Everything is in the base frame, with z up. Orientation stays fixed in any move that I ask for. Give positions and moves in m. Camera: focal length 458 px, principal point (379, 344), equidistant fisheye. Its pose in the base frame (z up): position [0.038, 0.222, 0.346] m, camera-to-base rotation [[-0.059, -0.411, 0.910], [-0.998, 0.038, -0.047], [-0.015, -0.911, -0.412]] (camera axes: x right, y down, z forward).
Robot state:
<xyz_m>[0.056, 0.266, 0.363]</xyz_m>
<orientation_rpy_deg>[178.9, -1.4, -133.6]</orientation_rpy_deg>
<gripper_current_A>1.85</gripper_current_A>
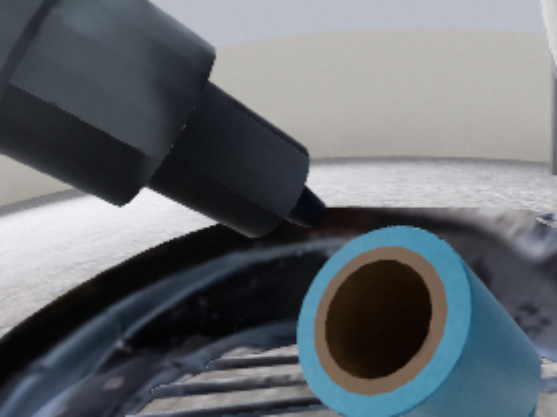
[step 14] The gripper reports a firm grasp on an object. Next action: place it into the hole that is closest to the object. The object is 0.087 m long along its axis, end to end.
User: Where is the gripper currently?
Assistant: [0.056, 0.266, 0.363]
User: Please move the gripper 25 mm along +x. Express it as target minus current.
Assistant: [0.025, 0.000, 0.000]
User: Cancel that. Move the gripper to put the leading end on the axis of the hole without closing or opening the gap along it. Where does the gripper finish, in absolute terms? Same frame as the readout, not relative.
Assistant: [0.057, 0.273, 0.358]
